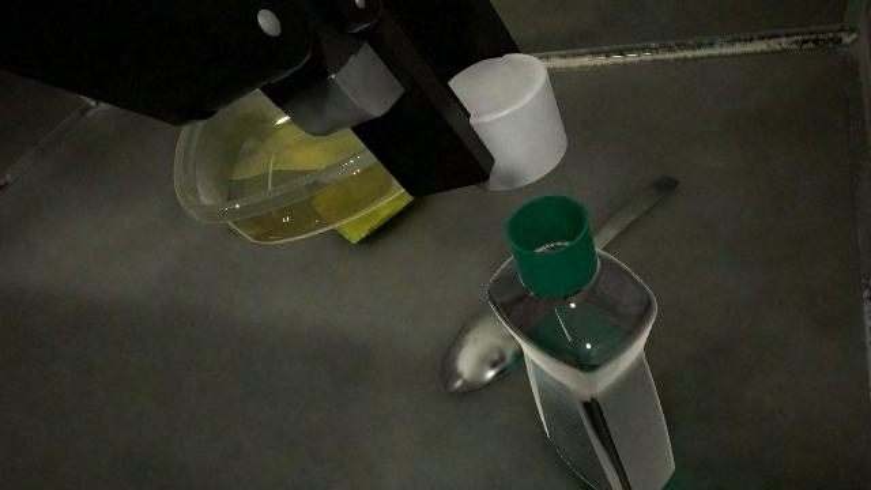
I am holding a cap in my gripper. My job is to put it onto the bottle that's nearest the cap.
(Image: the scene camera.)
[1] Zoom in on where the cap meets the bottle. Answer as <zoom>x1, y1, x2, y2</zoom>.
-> <zoom>350, 30, 670, 350</zoom>
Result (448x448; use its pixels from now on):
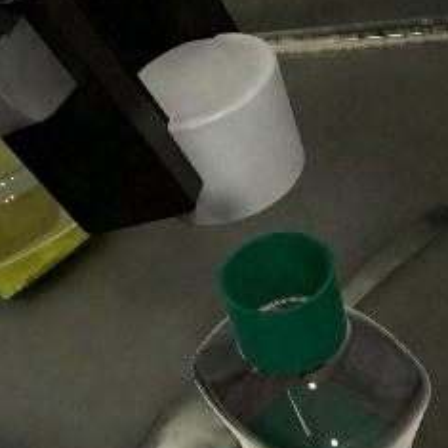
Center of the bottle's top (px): (275, 271)
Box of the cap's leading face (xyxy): [160, 127, 304, 226]
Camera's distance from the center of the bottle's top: 14.7 cm
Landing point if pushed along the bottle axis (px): (258, 273)
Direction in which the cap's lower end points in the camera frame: [0.36, 0.67, 0.65]
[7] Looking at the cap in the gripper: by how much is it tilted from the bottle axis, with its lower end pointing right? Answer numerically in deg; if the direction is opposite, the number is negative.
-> 3
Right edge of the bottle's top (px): (333, 255)
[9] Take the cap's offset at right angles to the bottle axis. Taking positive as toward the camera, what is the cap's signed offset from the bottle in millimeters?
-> -0.8 mm
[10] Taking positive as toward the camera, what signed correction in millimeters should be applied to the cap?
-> +0.8 mm
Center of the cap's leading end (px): (230, 174)
